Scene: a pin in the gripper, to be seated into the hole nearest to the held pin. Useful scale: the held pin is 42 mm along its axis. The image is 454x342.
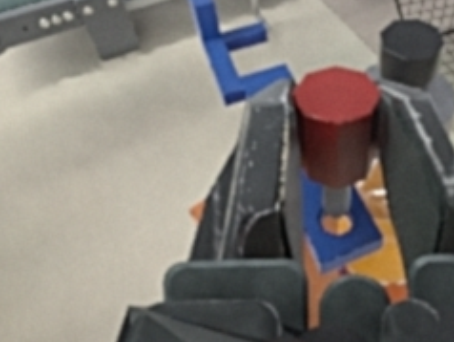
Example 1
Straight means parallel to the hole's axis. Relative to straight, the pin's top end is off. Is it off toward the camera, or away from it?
away
